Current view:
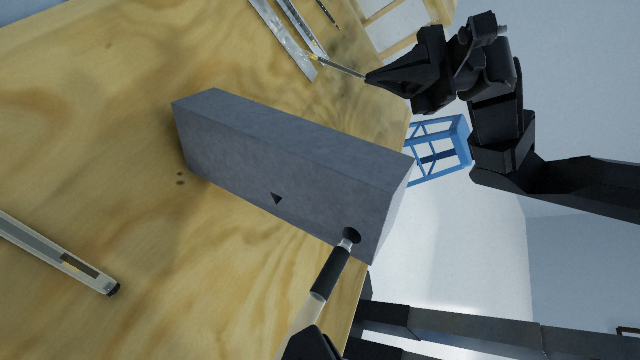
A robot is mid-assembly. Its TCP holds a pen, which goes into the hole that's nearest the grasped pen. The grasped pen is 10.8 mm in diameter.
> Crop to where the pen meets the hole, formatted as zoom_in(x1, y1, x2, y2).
zoom_in(300, 230, 400, 330)
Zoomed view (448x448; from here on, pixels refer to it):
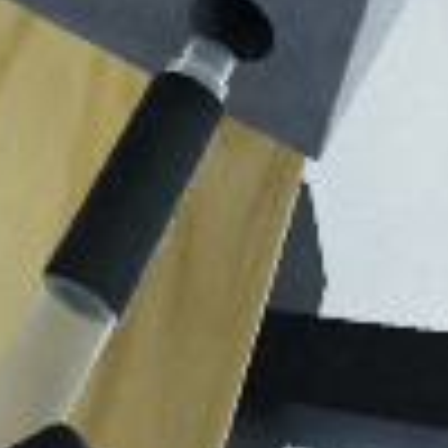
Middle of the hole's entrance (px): x=230, y=24
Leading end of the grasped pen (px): x=212, y=53
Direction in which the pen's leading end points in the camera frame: [0.48, -0.66, 0.59]
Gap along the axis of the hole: 1.3 mm
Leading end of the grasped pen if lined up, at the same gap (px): x=226, y=30
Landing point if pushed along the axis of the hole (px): x=216, y=47
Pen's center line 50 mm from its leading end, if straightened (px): x=1, y=357

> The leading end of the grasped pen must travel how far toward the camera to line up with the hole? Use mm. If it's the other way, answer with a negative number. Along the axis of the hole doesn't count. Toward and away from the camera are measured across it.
+5.6

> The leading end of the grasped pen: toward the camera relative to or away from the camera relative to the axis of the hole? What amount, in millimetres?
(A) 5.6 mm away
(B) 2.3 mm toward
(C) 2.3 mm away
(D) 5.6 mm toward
A

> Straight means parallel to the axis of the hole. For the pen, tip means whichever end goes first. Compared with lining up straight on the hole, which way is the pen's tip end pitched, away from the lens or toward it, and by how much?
Toward the lens, 9.9°

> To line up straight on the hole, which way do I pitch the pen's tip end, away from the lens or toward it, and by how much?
Away from the lens, 9.9°

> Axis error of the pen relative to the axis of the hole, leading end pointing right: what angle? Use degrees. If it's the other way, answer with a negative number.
-5.6
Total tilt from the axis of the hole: 11.3°
